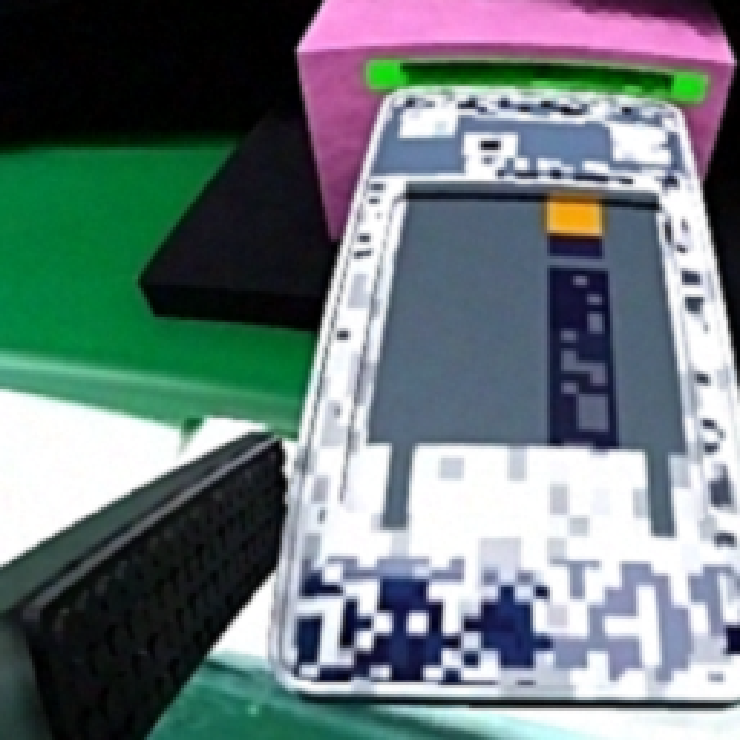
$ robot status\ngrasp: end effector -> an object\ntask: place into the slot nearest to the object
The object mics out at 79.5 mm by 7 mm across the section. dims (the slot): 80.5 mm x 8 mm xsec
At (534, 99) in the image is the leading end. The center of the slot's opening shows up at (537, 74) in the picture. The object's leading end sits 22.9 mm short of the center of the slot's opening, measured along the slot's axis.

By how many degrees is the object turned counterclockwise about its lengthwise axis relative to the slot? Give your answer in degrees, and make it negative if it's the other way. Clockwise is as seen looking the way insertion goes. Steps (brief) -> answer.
Across its leading end, its midline runs from (400, 97) to (666, 110)
Matched to the slot, that would run from (400, 98) to (666, 109)
So it's rolled about 1° clockwise
=> -1

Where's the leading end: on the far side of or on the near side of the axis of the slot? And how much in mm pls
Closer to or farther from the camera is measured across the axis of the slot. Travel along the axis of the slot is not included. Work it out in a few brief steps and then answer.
Leading end at (534, 99), slot at (537, 74)
Gap along the axis ≈ 22.9 mm
Pushed straight in, it lands at (535, 63)
Its miss has a component of 10.6 px to the near side
Scale that way ≈ 2.76 px/mm
Offset = 10.6 / 2.76 = 3.8 mm
=> 3.8 mm to the near side

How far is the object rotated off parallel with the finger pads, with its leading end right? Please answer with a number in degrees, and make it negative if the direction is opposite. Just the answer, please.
-1
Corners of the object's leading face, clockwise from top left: (399, 87), (668, 100), (663, 120), (401, 108)
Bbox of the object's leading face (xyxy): [399, 87, 668, 120]
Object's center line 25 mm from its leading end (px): (532, 145)
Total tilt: 0 degrees
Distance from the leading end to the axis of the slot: 3.9 mm
